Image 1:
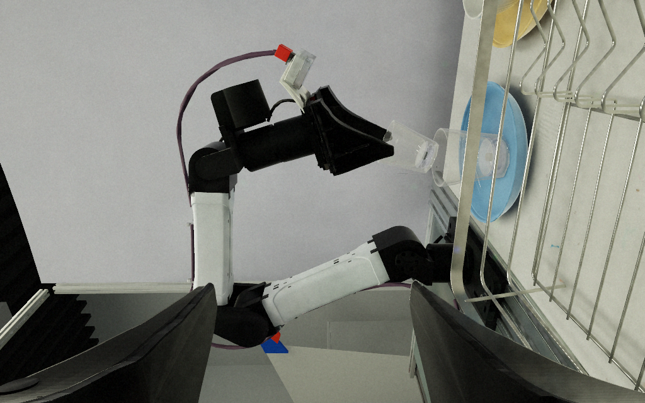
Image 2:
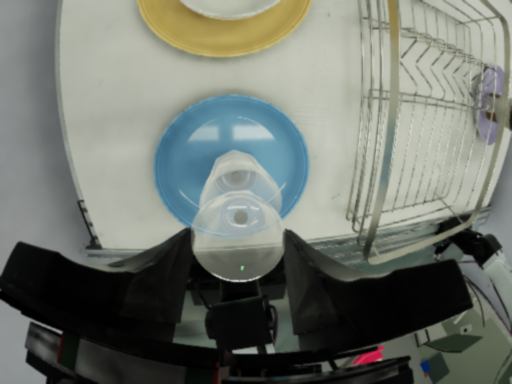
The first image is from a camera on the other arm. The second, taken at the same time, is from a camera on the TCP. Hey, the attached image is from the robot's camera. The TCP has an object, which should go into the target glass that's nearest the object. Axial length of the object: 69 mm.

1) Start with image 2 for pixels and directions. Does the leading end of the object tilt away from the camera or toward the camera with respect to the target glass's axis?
away
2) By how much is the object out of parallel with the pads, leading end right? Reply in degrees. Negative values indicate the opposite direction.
0
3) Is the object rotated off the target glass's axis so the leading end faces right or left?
right
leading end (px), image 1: (431, 157)
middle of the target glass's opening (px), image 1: (439, 157)
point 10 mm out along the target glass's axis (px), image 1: (432, 157)
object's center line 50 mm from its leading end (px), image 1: (398, 145)
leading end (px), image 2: (241, 213)
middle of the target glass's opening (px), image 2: (241, 206)
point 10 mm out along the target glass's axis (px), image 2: (242, 212)
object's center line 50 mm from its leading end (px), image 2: (238, 231)
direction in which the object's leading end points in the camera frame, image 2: [-0.03, -0.17, 0.99]
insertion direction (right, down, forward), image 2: [-0.15, -0.47, 0.87]
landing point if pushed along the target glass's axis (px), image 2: (240, 207)
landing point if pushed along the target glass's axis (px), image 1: (439, 157)
